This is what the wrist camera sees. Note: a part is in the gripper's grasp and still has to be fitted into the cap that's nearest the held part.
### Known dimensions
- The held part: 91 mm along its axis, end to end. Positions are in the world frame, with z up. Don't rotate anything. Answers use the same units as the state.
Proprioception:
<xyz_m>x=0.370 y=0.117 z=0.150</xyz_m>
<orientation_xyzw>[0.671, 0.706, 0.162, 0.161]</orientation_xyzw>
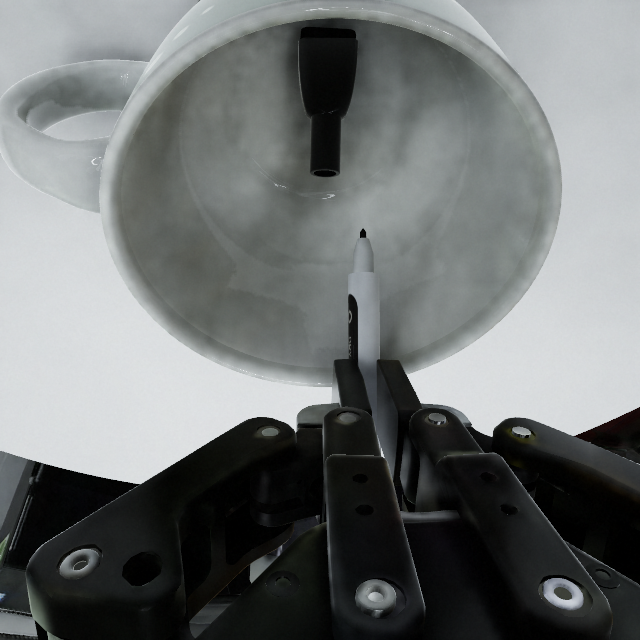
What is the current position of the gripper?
x=0.370 y=0.117 z=0.150
